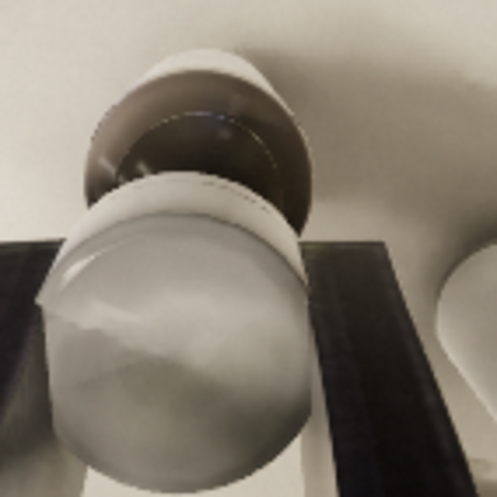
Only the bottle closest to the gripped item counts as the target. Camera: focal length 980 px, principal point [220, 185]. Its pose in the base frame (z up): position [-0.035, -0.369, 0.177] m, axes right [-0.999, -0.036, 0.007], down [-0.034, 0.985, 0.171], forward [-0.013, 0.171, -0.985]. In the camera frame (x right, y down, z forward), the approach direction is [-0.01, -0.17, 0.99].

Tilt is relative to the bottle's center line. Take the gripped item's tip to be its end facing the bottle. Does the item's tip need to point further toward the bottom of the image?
Yes
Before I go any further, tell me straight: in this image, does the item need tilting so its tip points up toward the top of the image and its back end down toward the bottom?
No
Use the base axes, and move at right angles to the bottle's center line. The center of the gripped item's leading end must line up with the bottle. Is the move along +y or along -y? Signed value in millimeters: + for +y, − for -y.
-6
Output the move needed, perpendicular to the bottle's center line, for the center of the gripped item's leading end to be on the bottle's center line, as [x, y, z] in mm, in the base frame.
[-0.8, -5.6, 0.0]
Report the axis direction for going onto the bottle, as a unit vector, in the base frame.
[0.00, 0.00, -1.00]
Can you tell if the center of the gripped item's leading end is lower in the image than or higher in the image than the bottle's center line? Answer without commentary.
Lower
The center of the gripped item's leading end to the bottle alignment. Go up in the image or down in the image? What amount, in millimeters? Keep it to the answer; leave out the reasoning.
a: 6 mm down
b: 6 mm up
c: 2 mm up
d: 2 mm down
b
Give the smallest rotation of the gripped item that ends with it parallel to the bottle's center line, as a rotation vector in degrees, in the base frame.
[3, -1, 0]
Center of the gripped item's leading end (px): [183, 298]
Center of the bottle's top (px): [197, 203]
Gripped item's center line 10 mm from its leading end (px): [177, 343]
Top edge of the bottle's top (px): [197, 117]
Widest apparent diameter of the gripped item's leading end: 259 px
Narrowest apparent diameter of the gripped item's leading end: 245 px
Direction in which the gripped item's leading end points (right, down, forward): [0.01, -0.22, 0.98]
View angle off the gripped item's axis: 19 degrees
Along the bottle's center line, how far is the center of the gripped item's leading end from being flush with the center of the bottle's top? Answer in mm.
Hard to tell when looking along the axis: roughly 7 to 18 mm. A look from the side would help.
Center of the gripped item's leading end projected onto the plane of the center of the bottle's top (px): [187, 261]
